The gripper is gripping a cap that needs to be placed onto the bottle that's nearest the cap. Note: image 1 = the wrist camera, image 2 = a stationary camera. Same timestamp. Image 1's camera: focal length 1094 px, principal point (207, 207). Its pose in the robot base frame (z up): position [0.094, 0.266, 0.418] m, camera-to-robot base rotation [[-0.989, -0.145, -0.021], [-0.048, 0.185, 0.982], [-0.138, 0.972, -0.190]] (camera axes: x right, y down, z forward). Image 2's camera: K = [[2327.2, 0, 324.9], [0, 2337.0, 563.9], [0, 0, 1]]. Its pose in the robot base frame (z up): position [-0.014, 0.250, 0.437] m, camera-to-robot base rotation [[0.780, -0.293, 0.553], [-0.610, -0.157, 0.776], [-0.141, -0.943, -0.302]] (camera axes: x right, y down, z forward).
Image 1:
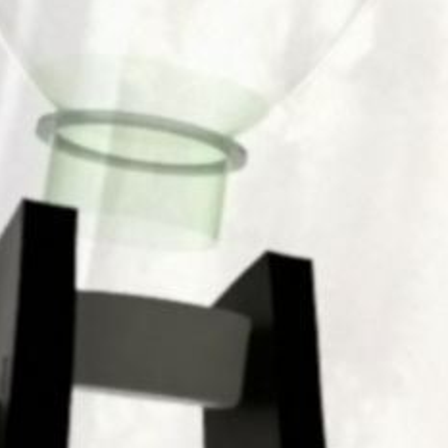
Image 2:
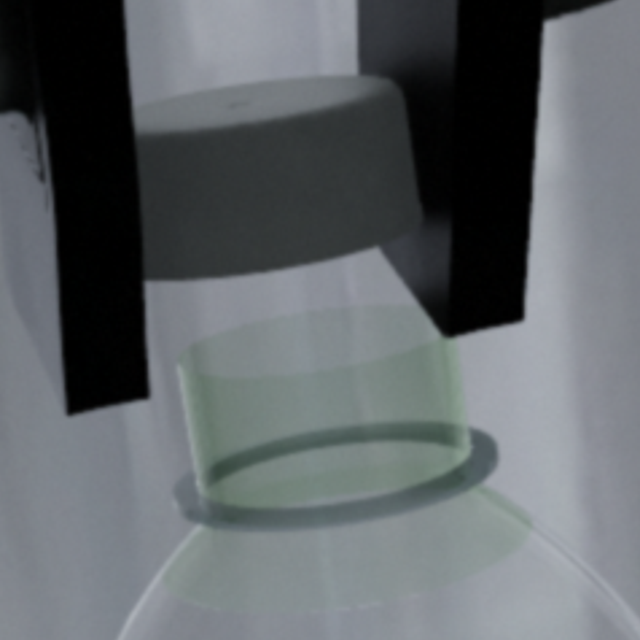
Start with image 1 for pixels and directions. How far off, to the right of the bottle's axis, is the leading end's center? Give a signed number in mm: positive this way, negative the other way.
3.6

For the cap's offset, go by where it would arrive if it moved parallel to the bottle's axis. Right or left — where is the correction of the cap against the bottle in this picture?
Left

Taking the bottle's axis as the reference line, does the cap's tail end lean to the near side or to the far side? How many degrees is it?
near side, 1 degree
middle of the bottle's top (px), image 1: (141, 151)
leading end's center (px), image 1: (145, 308)
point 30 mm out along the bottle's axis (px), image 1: (105, 378)
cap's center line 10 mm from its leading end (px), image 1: (134, 385)
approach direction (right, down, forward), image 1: [0.14, -0.97, 0.19]
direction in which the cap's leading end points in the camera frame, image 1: [0.12, -0.97, 0.21]
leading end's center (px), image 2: (259, 239)
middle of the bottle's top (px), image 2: (333, 463)
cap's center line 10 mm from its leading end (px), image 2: (241, 118)
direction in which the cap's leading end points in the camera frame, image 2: [0.14, 0.94, 0.32]
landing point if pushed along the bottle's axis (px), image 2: (295, 474)
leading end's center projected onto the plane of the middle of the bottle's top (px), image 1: (167, 157)

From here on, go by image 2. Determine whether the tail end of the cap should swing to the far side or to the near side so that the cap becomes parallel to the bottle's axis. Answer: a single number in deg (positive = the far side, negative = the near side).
1

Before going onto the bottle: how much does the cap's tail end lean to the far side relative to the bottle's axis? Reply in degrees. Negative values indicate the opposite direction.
-1

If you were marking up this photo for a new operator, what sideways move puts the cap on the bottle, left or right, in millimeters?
Right, 3.4 mm

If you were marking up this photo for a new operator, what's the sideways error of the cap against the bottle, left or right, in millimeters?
Left, 3.4 mm
